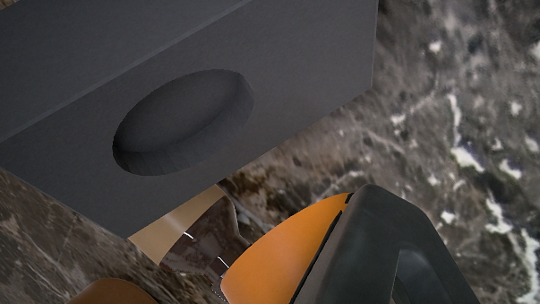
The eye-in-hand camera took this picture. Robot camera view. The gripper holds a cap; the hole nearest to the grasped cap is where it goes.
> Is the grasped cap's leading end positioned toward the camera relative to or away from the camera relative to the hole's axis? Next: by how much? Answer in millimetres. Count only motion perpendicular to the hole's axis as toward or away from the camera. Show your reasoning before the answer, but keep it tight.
Leading end at [292, 244], hole at [188, 126]
Gap along the axis ≈ 41.2 mm
Pushed straight in, it lands at [196, 98]
Its miss has a component of 20.5 px toward the camera
Scale that way ≈ 2.42 px/mm
Offset = 20.5 / 2.42 = 8.5 mm
=> Toward, 8.5 mm
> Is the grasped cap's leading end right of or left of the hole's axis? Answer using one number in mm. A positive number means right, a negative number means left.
5.3
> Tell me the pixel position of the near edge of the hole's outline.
[159, 86]
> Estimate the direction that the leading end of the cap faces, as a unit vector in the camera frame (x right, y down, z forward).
[-0.56, -0.77, 0.31]
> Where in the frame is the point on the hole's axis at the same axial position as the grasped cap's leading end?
[276, 267]
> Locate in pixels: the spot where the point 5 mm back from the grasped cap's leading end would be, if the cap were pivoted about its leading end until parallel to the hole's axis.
[305, 265]
